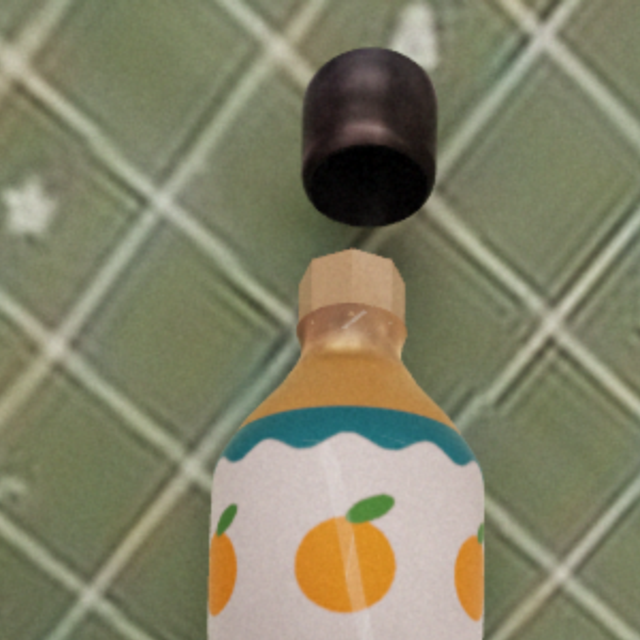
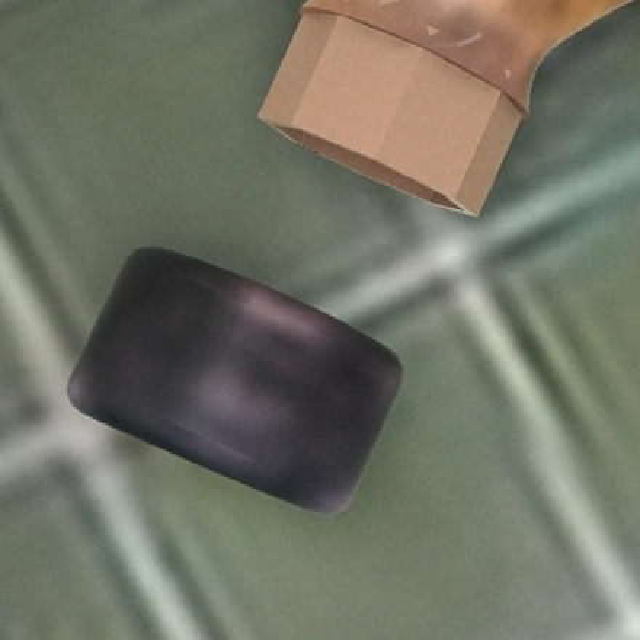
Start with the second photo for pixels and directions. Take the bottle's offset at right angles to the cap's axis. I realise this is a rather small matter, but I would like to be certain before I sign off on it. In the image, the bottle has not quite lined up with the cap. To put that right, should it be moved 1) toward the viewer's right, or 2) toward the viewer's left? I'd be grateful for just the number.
2

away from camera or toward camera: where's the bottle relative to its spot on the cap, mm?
away from camera, 5 mm

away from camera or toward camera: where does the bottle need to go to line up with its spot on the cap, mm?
toward camera, 5 mm

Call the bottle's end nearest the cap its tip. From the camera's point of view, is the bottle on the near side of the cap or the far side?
The far side.

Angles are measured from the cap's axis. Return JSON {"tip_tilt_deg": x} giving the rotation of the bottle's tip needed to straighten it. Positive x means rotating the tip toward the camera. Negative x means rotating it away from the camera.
{"tip_tilt_deg": 5}
